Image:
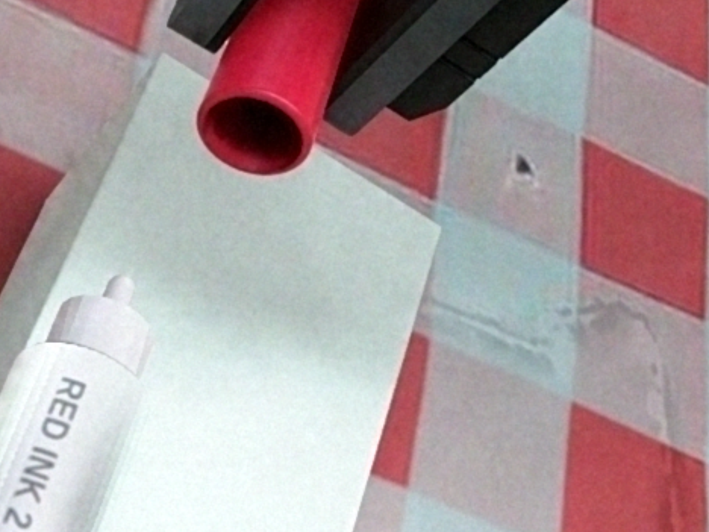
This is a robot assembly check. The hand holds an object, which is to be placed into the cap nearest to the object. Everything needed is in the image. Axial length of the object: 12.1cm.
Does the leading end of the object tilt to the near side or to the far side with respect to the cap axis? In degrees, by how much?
1 degree to the near side

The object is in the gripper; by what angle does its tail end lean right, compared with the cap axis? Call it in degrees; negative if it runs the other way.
0

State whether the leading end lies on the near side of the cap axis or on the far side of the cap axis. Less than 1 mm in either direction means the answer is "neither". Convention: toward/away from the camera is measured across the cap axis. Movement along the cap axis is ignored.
Near side

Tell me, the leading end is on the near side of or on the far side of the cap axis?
Near side

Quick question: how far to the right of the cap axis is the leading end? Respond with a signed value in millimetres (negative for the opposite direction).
-7.3

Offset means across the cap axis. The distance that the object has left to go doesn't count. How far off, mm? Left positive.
7.3 mm
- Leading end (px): (125, 277)
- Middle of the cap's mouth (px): (252, 135)
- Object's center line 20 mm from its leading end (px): (64, 428)
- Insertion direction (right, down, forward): [0.34, -0.79, 0.52]
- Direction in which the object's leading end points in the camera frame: [0.33, -0.79, 0.51]
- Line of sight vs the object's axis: 54 degrees
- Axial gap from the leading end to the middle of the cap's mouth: 27.1 mm
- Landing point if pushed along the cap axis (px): (198, 102)
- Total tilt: 1 degree
